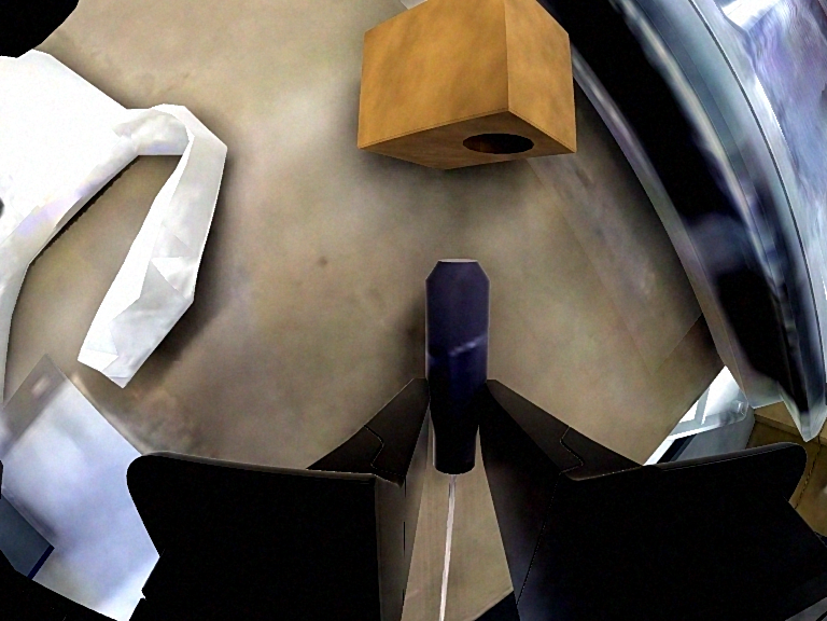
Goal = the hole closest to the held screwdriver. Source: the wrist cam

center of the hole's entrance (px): (498, 144)
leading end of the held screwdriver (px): (458, 260)
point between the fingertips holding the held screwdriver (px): (448, 397)
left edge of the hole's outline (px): (462, 143)
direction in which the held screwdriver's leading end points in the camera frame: [-0.01, -0.98, -0.21]
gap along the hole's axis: 27.8 mm
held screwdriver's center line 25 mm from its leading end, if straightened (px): (454, 362)
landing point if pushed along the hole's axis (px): (460, 148)
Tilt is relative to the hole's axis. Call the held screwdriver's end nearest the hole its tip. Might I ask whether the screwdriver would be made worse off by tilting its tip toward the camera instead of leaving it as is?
Yes
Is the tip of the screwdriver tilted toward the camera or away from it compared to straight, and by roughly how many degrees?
Toward the camera, 6°
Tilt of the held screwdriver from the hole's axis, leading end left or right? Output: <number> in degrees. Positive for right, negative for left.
-1
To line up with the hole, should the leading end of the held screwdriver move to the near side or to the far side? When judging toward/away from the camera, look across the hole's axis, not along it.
near side
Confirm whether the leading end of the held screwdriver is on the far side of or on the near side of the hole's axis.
far side
